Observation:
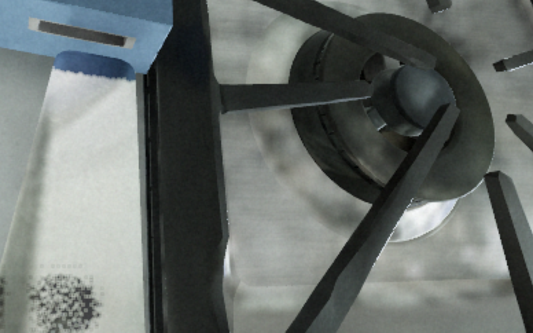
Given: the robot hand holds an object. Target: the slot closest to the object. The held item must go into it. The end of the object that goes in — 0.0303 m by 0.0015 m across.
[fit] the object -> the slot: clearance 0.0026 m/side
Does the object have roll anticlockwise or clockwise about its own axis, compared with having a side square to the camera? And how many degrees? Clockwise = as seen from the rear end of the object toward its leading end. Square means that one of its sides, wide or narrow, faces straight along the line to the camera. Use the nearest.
clockwise, 5 deg
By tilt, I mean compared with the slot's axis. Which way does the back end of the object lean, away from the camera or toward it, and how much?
Toward the camera, 16 degrees.
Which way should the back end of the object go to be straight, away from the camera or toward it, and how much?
Away from the camera, 16 degrees.
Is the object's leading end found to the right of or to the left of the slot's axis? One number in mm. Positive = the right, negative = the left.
6.7
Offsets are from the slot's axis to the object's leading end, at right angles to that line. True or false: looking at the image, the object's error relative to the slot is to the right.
True
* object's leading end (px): (96, 55)
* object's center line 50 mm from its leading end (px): (84, 165)
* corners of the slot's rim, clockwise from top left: (38, 19), (127, 37), (123, 47), (37, 30)
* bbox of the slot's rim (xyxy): [37, 19, 127, 47]
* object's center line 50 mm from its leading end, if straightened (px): (80, 187)
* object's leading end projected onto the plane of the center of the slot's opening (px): (98, 36)
